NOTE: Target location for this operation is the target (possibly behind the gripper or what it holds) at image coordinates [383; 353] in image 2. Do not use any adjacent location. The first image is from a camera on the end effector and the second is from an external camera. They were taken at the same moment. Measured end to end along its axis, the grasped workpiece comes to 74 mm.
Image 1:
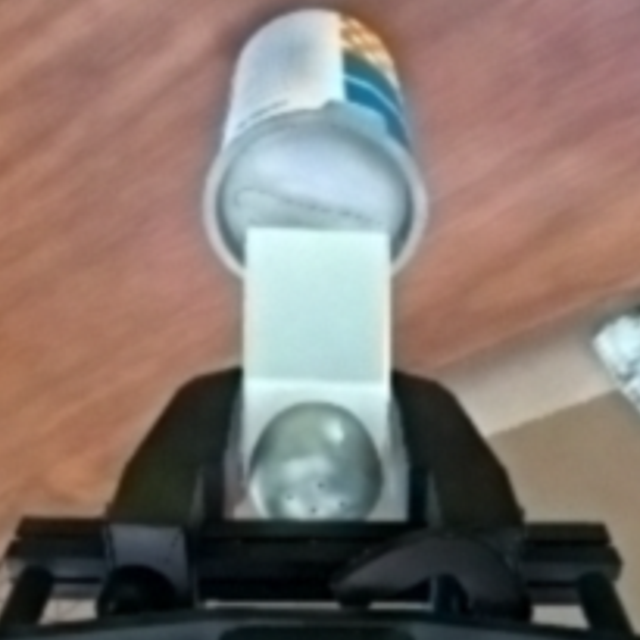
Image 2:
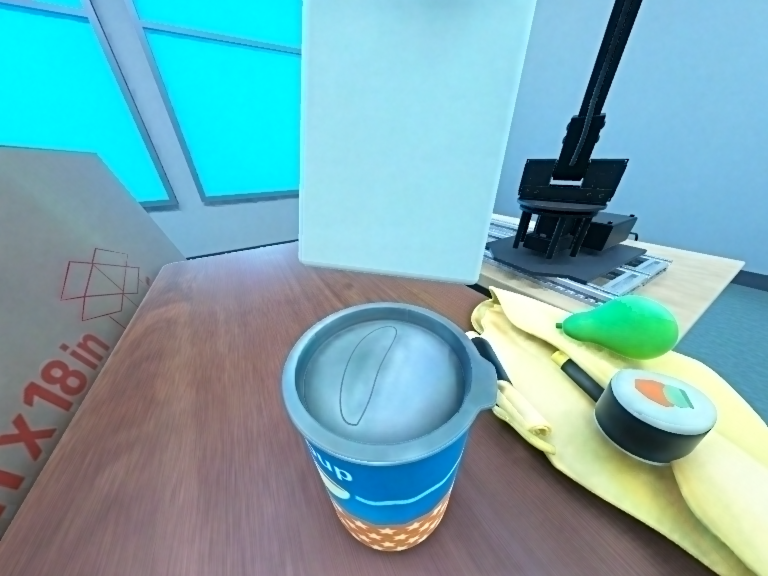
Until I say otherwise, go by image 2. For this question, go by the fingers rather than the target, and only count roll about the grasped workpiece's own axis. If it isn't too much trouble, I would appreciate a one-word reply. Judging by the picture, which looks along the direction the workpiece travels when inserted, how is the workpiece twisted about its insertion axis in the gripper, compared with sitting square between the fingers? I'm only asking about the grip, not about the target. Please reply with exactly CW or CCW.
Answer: CW
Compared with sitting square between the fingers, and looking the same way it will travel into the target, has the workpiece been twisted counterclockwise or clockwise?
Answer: clockwise
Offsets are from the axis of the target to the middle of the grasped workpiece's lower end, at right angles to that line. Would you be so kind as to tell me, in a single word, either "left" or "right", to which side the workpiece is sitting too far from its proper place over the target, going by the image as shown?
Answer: right
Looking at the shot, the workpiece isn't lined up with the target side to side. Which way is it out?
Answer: Right
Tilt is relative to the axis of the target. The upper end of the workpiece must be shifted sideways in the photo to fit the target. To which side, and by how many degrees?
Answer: Left, 6.7°
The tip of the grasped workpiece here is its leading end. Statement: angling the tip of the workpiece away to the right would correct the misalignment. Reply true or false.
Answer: true
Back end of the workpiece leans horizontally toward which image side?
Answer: Right
